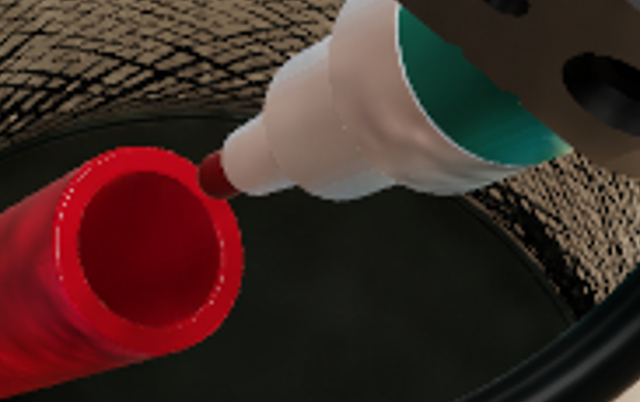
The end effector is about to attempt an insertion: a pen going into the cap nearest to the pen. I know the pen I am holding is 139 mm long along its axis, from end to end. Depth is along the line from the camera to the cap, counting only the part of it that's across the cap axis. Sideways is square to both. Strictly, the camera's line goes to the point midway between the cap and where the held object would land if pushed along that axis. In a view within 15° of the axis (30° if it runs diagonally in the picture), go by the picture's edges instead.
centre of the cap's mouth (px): (151, 249)
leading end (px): (211, 180)
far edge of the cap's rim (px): (213, 221)
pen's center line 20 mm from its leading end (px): (332, 124)
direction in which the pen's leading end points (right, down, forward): [-0.51, 0.09, 0.86]
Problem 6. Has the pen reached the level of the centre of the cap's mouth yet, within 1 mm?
no
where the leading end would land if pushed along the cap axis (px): (149, 208)
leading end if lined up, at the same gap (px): (213, 223)
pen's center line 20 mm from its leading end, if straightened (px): (335, 125)
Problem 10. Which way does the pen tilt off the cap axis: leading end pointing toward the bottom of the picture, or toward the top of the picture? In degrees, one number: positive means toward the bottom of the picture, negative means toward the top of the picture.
0
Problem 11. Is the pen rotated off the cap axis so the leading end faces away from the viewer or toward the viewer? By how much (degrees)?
1° away
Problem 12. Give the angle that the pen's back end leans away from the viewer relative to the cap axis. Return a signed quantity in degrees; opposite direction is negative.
-1
